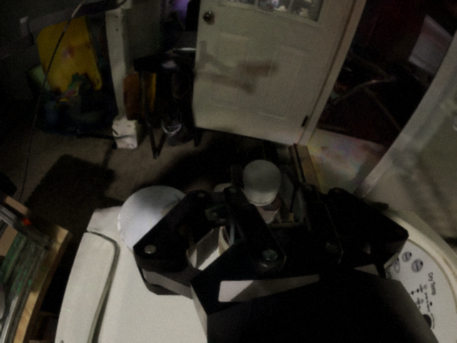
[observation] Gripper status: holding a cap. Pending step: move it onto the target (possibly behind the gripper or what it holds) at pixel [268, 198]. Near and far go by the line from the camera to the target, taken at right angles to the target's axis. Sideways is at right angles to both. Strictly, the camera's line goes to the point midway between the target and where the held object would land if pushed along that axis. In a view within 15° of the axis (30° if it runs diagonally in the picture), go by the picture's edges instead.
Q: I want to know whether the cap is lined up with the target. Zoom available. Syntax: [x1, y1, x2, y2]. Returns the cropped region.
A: [210, 130, 310, 230]
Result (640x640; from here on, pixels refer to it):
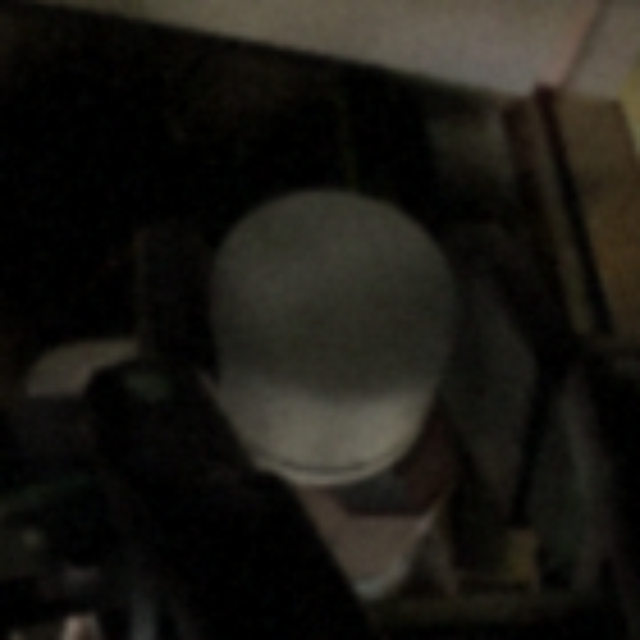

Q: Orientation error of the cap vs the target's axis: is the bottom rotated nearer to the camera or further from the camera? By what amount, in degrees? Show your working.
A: Bottom at x=313, y=374
20 mm back along its center line: x=340, y=291
If it were straight, that would be at x=354, y=273
The difference has a component of 20.6 px nearer to the camera
At about 6.26 px/mm, that's 20.6 / 6.26 = 3.3 mm
Its top leans asin(3.3 / 20) = 9° that way, so its bottom points further from the camera
So: further, 9°

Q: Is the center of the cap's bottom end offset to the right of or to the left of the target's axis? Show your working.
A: Bottom at x=313, y=374, target at x=373, y=439
Gap along the axis ≈ 9.9 mm
Pushed straight on, it lands at x=295, y=418
Its miss has a component of 79.7 px to the left
Scale that way ≈ 7.47 px/mm
Offset = 79.7 / 7.47 = 10.7 mm
So: left

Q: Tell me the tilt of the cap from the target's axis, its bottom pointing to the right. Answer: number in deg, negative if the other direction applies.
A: 2
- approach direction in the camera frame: [-0.13, 0.65, 0.75]
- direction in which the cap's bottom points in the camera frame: [-0.04, 0.54, 0.84]
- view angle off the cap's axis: 30°
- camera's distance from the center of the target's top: 18.8 cm
